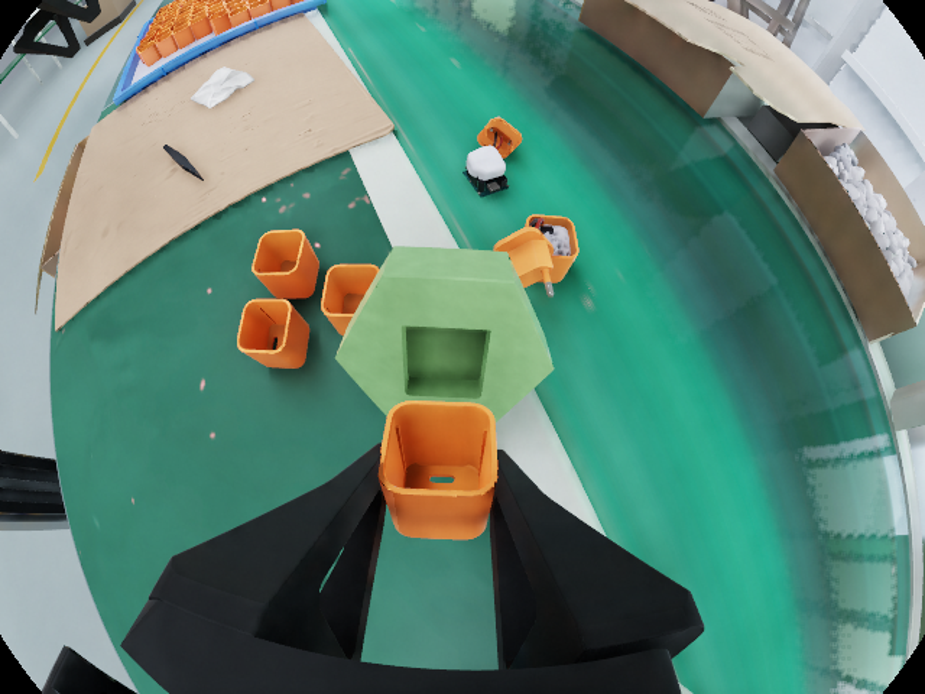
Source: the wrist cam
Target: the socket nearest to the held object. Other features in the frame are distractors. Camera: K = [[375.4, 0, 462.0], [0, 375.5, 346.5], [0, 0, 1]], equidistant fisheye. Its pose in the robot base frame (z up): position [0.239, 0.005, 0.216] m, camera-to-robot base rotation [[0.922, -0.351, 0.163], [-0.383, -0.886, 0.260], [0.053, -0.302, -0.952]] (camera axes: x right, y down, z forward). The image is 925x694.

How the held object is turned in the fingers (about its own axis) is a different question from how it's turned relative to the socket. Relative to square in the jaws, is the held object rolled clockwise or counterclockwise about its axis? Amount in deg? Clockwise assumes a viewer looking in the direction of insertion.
Counterclockwise, 2°
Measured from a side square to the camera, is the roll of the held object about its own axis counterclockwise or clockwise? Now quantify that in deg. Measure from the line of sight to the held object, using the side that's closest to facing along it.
Counterclockwise, 3°
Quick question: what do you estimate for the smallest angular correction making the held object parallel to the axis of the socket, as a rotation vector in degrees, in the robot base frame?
[-1, 1, 1]
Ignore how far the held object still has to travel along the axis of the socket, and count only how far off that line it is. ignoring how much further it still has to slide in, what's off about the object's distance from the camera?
it's too far
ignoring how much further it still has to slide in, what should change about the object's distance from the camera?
make it closer
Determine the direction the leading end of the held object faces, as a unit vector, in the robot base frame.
[0.36, 0.76, -0.54]
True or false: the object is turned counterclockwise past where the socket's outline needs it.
True
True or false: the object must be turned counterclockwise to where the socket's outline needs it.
False
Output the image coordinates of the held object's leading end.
(442, 434)
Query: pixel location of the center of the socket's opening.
(444, 365)
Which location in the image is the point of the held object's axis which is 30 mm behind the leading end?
(437, 515)
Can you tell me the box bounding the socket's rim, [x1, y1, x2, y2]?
[401, 325, 491, 398]
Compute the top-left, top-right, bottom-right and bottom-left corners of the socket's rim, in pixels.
(401, 325), (491, 330), (481, 398), (404, 395)
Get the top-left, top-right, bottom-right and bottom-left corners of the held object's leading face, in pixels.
(399, 398), (484, 401), (477, 463), (408, 460)
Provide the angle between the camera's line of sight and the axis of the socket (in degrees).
41°
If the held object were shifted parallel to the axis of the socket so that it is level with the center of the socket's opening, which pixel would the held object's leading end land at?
(445, 368)
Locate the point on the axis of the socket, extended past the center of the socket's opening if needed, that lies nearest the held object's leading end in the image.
(441, 431)
